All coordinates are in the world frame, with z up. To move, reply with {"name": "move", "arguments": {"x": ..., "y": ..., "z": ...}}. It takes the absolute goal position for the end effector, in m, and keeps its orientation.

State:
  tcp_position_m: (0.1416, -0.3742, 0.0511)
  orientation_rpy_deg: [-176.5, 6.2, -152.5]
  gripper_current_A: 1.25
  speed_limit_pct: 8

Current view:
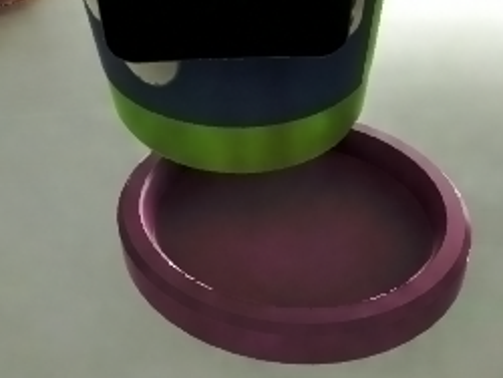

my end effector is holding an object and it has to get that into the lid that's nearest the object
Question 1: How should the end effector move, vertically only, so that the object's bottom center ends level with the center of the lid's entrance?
{"name": "move", "arguments": {"x": 0.1416, "y": -0.3742, "z": 0.0415}}

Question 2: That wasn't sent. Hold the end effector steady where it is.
{"name": "move", "arguments": {"x": 0.1416, "y": -0.3742, "z": 0.0511}}
